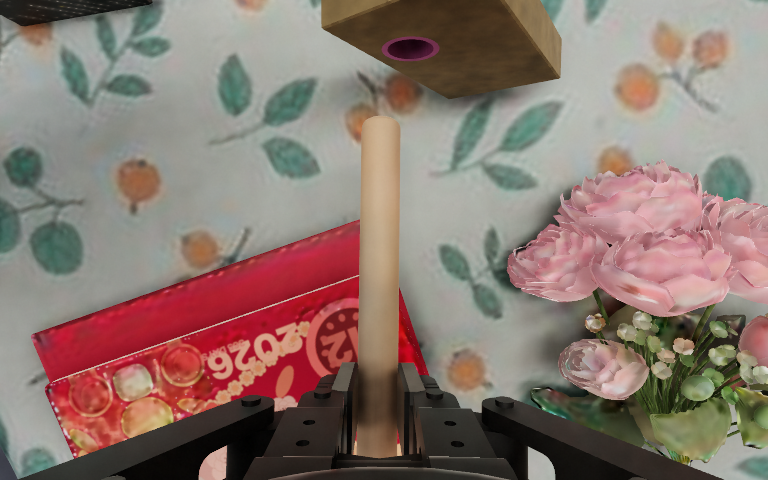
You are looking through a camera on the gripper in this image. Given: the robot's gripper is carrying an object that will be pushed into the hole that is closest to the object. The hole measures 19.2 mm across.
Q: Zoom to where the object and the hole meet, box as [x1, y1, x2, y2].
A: [180, 0, 550, 370]
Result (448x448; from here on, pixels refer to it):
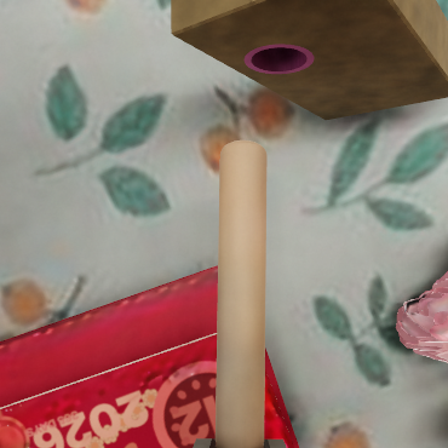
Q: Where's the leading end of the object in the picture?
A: (243, 143)
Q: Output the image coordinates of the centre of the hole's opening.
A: (278, 60)
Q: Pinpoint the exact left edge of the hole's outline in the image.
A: (251, 60)
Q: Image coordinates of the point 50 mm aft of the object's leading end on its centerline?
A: (241, 295)
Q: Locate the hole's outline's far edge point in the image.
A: (277, 71)
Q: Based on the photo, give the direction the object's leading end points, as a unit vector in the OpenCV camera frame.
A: [0.01, -1.00, 0.06]
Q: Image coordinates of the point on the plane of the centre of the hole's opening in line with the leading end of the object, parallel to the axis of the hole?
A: (244, 46)
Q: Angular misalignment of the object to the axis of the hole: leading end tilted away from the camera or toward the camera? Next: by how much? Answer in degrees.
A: Away, 7°
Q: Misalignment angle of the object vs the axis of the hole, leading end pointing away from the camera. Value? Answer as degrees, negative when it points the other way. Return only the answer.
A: 7
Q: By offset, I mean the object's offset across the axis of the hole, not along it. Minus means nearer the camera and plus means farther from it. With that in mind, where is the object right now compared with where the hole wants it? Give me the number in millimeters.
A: -10.6 mm
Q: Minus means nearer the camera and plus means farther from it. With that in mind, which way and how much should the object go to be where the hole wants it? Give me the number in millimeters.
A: +10.6 mm
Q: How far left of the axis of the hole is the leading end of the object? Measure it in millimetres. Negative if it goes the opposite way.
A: 11.6
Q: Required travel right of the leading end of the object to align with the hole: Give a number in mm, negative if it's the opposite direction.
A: 11.6
